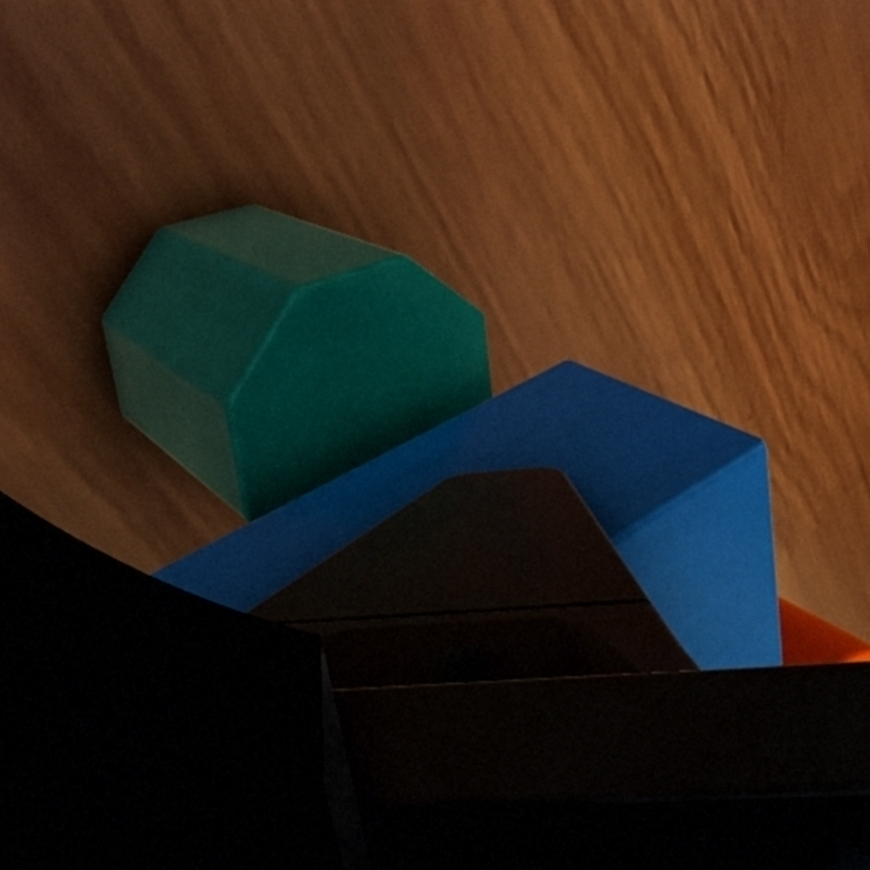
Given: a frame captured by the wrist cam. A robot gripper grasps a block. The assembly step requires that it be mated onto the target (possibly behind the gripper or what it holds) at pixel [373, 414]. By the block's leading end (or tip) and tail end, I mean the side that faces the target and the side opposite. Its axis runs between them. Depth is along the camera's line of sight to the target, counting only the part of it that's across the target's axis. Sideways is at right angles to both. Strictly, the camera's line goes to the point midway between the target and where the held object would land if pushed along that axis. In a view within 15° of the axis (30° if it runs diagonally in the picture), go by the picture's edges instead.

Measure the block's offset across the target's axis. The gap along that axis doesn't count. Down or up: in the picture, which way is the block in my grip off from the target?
down
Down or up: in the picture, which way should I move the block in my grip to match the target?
up
